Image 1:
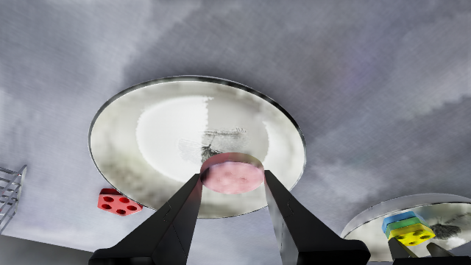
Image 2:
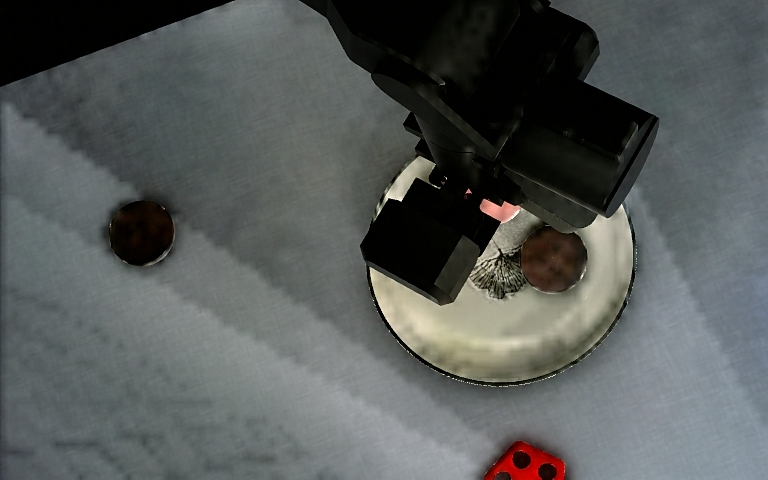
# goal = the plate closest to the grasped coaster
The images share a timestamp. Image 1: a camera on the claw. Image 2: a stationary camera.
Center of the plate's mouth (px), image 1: (201, 169)
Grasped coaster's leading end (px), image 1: (232, 170)
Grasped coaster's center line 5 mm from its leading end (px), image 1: (232, 176)
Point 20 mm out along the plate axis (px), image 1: (198, 189)
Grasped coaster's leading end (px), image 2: (490, 191)
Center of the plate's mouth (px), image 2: (499, 253)
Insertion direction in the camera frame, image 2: [0.08, 0.23, 0.97]
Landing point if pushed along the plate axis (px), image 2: (490, 199)
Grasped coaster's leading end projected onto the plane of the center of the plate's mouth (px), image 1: (232, 148)
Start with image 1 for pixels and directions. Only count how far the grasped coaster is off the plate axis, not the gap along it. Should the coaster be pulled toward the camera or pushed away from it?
pushed
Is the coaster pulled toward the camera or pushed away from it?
pulled
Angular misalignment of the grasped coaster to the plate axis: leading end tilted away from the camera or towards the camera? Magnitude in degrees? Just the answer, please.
5.5 degrees towards
